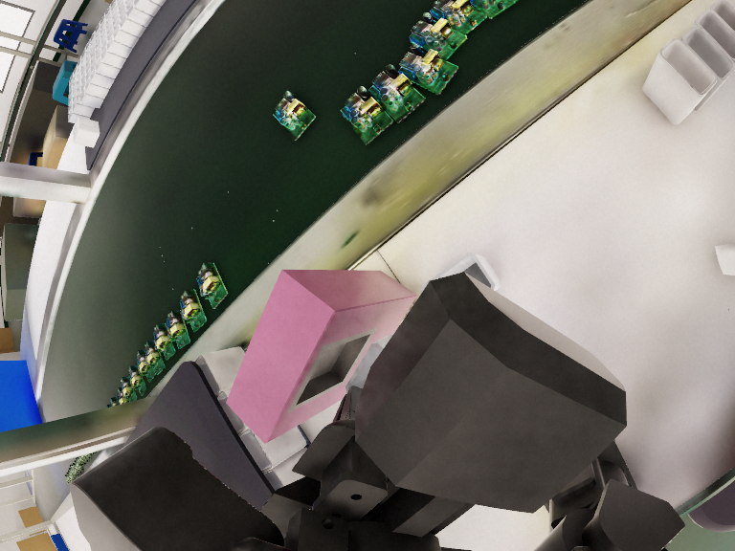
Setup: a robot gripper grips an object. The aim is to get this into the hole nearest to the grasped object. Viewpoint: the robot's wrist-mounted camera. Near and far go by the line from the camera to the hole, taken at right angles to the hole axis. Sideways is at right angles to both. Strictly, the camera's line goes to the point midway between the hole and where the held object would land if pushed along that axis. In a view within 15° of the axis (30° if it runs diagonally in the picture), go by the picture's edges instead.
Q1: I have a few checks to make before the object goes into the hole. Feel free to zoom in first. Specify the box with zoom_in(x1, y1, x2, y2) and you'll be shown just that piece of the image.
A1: zoom_in(260, 210, 490, 440)
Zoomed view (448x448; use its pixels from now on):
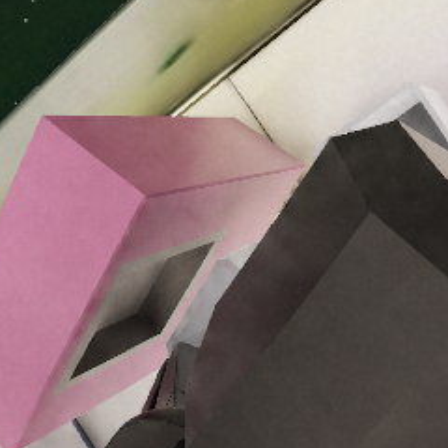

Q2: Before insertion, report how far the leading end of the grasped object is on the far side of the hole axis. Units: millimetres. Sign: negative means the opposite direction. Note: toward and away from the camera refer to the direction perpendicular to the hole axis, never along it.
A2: 3.8

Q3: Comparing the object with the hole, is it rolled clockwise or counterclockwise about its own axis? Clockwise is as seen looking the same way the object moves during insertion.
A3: counterclockwise

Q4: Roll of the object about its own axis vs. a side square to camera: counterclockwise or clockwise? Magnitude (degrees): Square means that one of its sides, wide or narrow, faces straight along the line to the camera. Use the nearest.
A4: counterclockwise, 35 degrees

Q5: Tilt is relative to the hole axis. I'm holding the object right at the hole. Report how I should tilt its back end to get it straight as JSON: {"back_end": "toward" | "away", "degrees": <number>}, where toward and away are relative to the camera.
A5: {"back_end": "away", "degrees": 2}

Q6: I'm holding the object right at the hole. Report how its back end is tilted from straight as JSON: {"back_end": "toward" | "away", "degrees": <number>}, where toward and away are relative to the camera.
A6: {"back_end": "toward", "degrees": 2}

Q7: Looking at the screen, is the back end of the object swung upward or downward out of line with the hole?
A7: downward

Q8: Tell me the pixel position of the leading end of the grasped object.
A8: x=240, y=277

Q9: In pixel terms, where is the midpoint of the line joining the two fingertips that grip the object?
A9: x=189, y=361

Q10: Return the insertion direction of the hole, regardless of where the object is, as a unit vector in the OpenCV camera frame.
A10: [-0.77, -0.52, 0.37]

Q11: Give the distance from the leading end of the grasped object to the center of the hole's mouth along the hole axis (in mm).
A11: 14.8 mm

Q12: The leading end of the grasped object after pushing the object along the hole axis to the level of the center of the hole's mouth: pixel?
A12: x=199, y=246

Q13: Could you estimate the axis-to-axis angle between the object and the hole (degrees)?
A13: 5 degrees
